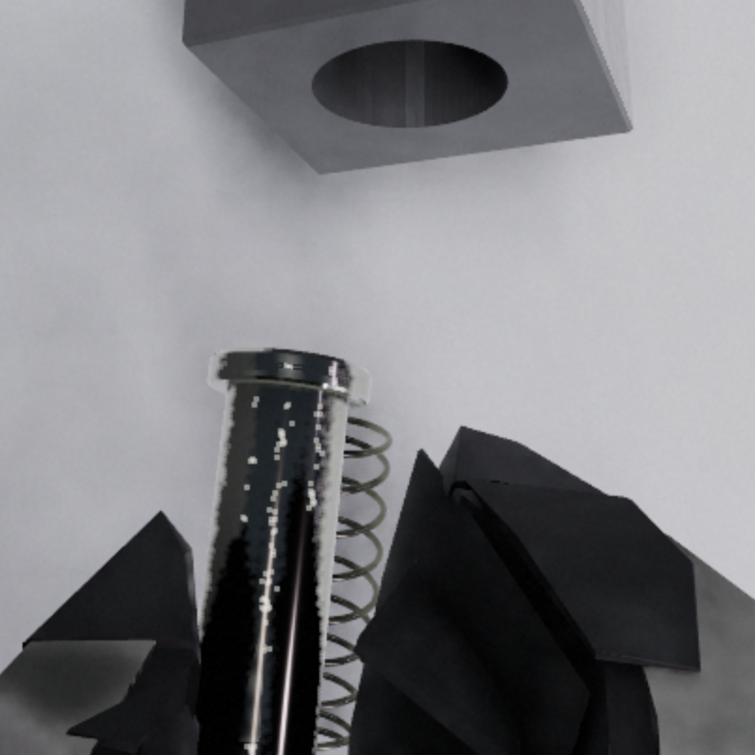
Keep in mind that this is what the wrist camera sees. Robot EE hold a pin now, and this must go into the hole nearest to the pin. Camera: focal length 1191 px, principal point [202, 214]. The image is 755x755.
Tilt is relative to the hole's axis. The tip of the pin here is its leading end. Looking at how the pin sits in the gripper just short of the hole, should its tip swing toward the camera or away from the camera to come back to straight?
Its tip should swing 3.0° away from the camera.
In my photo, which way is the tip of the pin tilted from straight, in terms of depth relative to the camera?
Toward the camera
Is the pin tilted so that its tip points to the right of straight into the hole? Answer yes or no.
yes
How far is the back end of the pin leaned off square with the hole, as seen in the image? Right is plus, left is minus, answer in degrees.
-4.3°
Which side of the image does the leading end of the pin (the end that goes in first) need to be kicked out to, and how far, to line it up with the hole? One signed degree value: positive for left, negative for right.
4.3°
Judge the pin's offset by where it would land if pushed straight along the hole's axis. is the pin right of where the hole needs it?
no
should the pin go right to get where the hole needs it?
yes
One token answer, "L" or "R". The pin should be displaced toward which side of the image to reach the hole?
R
